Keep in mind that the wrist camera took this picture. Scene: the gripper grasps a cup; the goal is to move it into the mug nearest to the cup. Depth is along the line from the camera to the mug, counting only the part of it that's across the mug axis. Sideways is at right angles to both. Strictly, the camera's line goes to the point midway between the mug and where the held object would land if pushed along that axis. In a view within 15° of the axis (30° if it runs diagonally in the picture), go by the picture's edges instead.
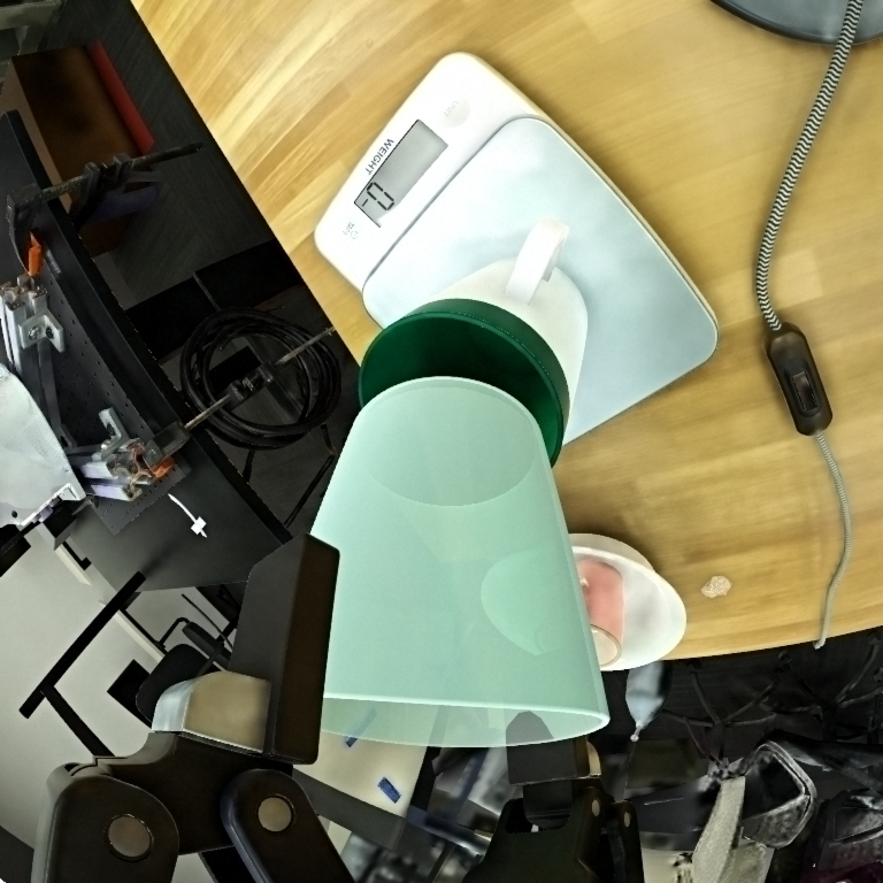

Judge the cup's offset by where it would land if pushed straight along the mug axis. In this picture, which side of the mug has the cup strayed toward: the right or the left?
It has strayed toward the right.
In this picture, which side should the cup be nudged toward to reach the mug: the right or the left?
It should be nudged toward the left.
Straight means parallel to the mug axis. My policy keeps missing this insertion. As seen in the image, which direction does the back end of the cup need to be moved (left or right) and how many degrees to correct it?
Left, 23 degrees
